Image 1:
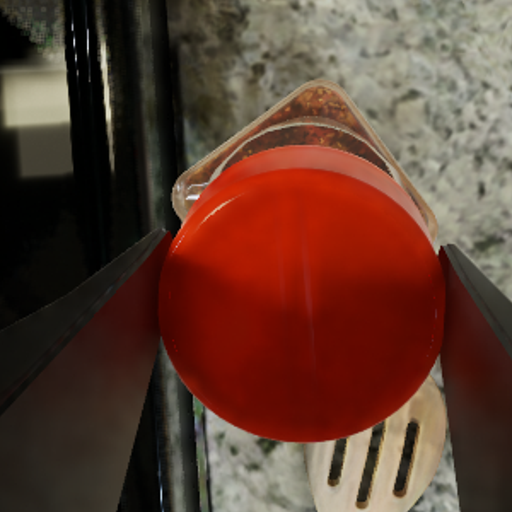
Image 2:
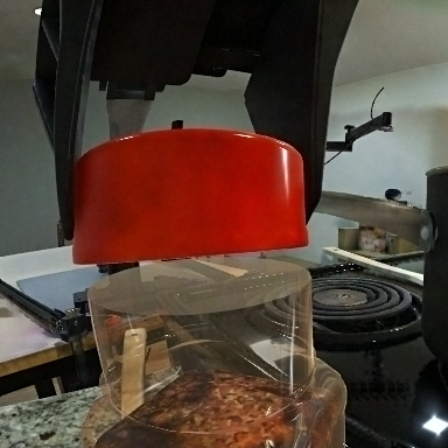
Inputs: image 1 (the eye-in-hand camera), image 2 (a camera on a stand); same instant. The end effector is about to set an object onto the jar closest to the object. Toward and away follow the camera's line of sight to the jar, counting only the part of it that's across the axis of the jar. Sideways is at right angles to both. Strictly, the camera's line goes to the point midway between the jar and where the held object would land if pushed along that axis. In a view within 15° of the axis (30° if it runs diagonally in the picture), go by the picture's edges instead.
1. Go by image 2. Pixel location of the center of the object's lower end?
(191, 253)
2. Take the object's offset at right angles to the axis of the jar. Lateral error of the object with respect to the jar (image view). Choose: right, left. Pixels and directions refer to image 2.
Left
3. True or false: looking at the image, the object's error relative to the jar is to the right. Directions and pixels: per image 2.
False
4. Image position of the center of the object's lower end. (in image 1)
(304, 272)
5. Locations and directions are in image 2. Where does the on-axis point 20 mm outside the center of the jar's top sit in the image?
(196, 184)
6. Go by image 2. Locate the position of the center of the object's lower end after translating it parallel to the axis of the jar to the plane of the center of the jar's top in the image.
(192, 270)
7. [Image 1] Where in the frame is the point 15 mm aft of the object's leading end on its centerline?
(302, 299)
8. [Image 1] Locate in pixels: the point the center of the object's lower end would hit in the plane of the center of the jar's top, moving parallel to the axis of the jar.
(304, 267)
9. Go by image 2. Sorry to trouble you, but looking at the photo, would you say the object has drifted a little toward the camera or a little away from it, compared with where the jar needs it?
away
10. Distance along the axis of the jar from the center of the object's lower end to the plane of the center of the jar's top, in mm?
4.0 mm
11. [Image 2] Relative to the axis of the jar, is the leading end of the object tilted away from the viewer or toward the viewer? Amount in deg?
8° toward
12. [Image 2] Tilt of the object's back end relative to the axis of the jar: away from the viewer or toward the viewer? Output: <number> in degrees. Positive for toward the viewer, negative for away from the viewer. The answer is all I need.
-8
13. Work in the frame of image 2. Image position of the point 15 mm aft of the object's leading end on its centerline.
(188, 190)
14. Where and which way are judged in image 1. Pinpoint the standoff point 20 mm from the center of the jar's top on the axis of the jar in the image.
(305, 257)
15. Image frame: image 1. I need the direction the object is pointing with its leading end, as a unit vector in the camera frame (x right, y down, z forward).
[0.03, -0.19, 0.98]
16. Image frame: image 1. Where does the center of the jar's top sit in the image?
(305, 238)
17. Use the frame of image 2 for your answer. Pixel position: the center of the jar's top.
(198, 276)
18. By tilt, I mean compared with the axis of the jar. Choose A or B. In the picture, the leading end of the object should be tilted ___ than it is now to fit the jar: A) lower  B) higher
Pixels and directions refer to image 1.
A
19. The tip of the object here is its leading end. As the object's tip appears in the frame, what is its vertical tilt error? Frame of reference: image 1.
Tip tilted up
